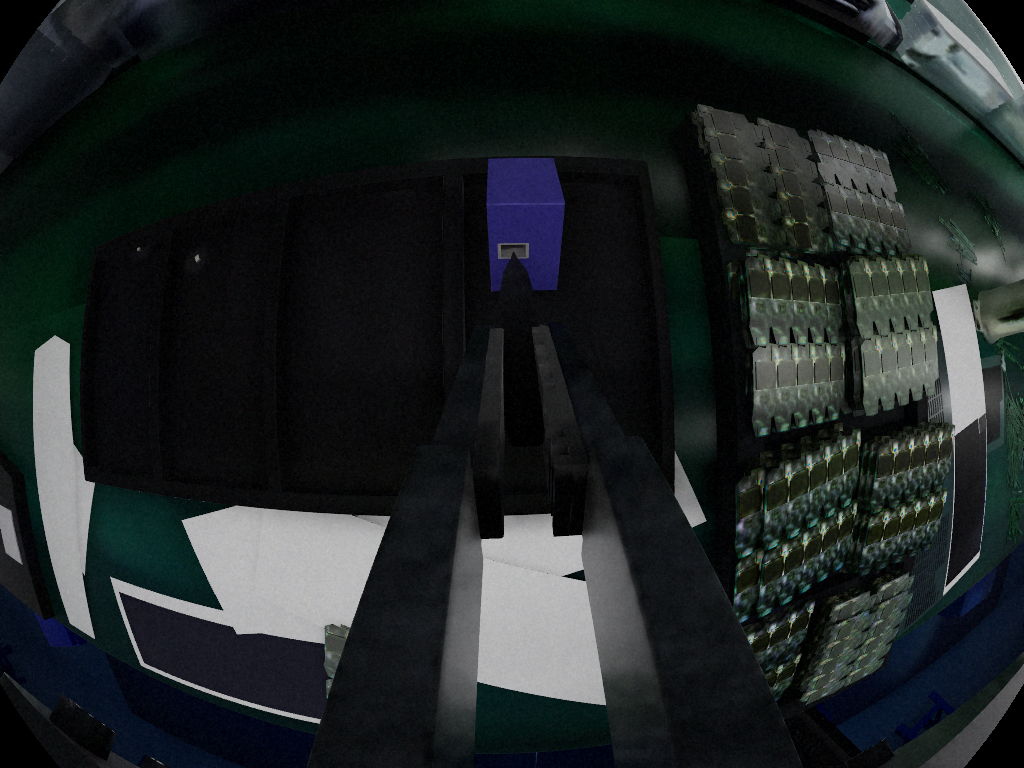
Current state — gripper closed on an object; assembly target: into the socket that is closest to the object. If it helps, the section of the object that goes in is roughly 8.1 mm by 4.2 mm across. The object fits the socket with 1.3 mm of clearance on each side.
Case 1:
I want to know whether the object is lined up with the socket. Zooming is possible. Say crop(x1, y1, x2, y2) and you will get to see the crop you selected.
crop(470, 200, 580, 310)
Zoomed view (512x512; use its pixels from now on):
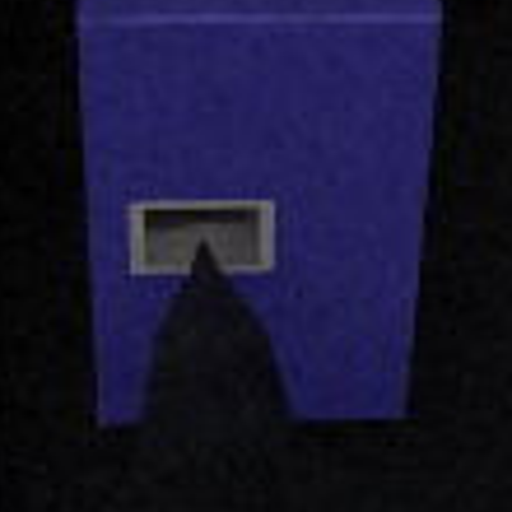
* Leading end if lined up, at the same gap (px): [203, 275]
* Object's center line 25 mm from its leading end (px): [205, 325]
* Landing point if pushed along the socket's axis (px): [201, 213]
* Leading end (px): [203, 251]
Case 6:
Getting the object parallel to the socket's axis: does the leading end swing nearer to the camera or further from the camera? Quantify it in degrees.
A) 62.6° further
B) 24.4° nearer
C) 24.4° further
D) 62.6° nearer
B
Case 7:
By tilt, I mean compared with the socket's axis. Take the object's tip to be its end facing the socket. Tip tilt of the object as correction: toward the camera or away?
As correction, the tip should be tilted 24.4° toward the camera.
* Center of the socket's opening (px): [201, 237]
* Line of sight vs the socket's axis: 37.5°
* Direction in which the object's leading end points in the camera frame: [0.00, -0.53, 0.85]
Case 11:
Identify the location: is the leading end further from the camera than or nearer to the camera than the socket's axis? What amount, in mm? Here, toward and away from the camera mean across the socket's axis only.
2.8 mm nearer
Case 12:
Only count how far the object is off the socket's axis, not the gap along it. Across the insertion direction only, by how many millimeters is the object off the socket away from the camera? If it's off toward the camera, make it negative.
-2.8 mm
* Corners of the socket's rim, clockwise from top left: [142, 209], [260, 207], [258, 264], [144, 267]
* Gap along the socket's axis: 5.7 mm
